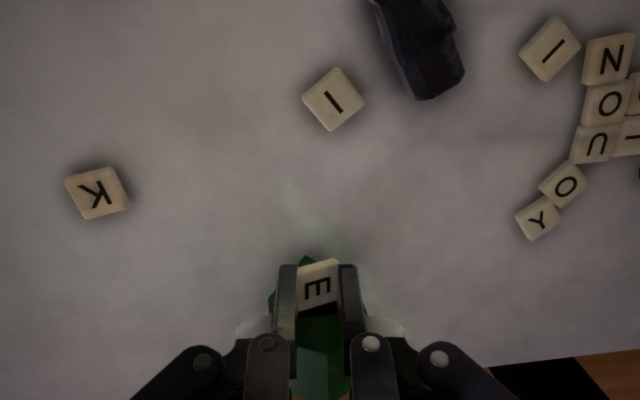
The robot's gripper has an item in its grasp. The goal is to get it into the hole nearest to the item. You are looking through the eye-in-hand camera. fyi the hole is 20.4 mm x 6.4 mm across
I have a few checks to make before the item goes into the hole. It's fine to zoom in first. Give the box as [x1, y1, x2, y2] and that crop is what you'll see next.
[270, 250, 370, 350]
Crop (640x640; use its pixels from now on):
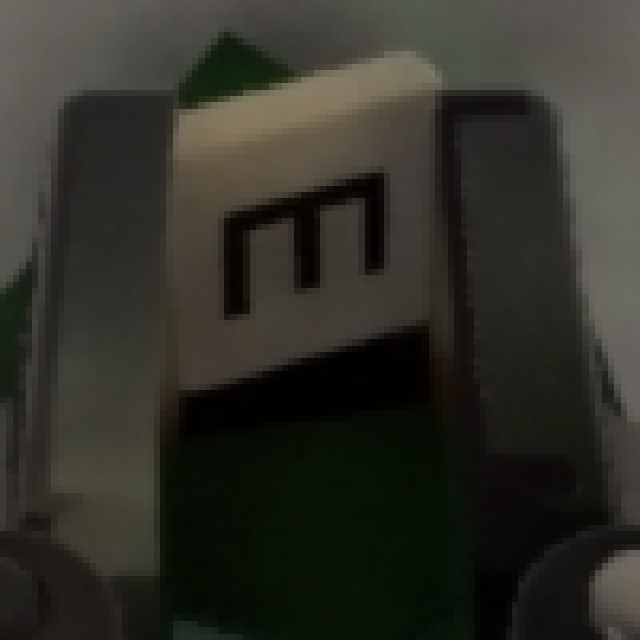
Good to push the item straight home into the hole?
No. Twist the item 14.9° clockwise, as seen from its rear end. Then slide it straight in.
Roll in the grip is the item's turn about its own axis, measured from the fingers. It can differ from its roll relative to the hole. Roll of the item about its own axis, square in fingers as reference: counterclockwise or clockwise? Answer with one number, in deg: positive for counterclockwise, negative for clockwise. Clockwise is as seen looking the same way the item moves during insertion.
23.3
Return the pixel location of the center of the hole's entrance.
[303, 383]
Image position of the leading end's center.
[302, 339]
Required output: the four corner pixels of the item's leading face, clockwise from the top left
[151, 357], [417, 276], [450, 320], [178, 405]
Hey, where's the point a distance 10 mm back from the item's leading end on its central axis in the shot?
[300, 215]
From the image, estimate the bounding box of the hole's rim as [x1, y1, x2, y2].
[141, 328, 469, 441]
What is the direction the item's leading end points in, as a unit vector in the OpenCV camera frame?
[0.01, 0.88, 0.47]
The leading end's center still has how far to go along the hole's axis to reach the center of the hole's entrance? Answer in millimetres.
3.9 mm
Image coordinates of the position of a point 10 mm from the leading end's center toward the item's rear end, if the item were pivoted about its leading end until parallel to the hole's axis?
[297, 217]
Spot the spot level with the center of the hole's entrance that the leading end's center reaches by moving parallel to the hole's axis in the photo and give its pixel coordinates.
[303, 385]
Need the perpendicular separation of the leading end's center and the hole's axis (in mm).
0.1 mm
